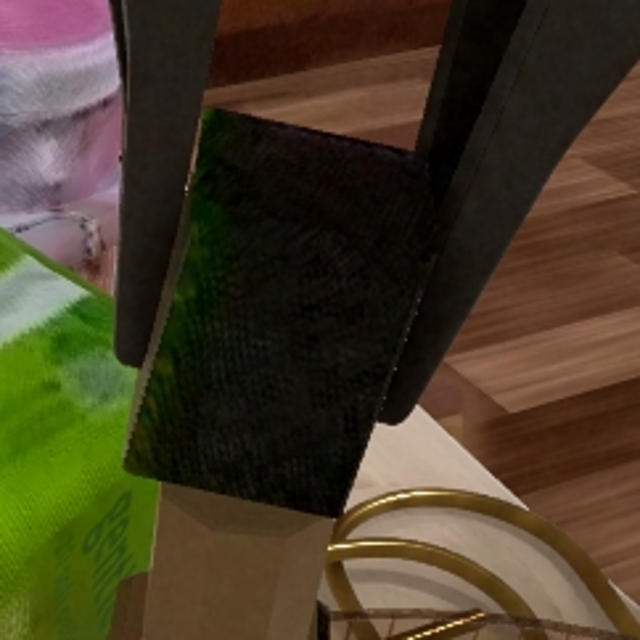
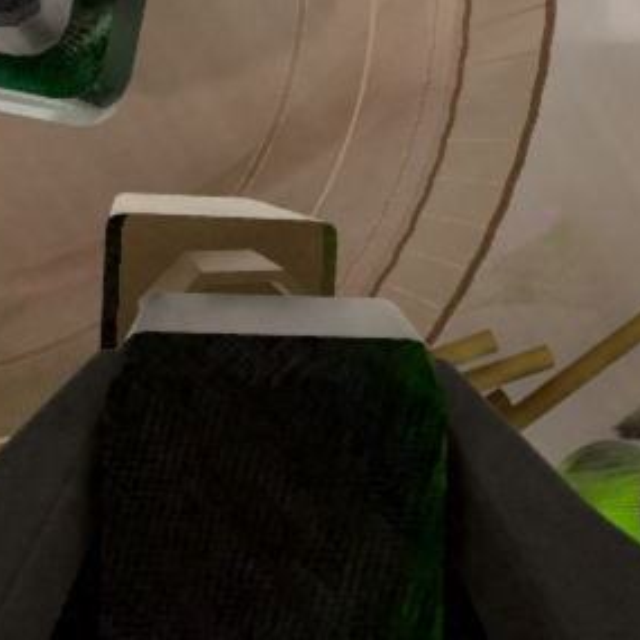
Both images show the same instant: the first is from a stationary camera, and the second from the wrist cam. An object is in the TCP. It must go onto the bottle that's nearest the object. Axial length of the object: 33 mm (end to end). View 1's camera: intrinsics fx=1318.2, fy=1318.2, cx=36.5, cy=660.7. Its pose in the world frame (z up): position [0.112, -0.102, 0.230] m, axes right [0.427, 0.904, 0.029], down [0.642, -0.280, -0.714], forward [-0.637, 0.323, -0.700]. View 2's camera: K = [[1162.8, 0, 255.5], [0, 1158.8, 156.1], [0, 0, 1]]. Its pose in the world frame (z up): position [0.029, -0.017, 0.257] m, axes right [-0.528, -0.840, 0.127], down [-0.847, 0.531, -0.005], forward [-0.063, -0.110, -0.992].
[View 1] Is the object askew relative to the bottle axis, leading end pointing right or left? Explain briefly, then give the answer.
Leading end at (237, 424)
30 mm back along its center line: (306, 205)
If it were straight, that would be at (273, 200)
The difference has a component of 33.9 px right
At about 8.99 px/mm, that's 33.9 / 8.99 = 3.8 mm
Its tail end leans asin(3.8 / 30) = 7° that way, so its leading end points left
=> left
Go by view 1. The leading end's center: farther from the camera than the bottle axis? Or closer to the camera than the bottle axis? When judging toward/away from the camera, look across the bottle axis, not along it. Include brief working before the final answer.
View 1: leading end at (237, 424), bottle at (247, 480)
View 2: leading end at (268, 440), bottle at (246, 370)
Let g be the gap along the axis, d the offset away from view 1's camera, and s the offset to the right in view 1
s ≈ -2.5 mm
In view 1 it looks 6.9 mm out along the axis: 0.81 g + 0.58 d + 0.01 s = 6.9
In view 2 it looks -2.2 mm across the axis (right is positive): -0.62 d - 0.78 s = -2.2
Solving: g = 3.8 mm, d = 6.7 mm
=> farther
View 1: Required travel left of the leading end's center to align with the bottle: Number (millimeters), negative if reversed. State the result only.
-2.5
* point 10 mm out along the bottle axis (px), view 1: (259, 413)
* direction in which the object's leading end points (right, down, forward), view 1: [-0.15, 0.69, 0.70]
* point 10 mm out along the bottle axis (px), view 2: (257, 387)
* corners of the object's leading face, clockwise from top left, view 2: (143, 291), (401, 298), (392, 589), (134, 581)
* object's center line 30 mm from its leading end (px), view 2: (272, 527)
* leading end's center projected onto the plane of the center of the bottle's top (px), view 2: (263, 432)
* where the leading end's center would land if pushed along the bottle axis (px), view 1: (233, 447)
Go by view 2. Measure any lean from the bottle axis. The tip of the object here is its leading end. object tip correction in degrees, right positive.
-7
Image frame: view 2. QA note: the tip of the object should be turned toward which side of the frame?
Left
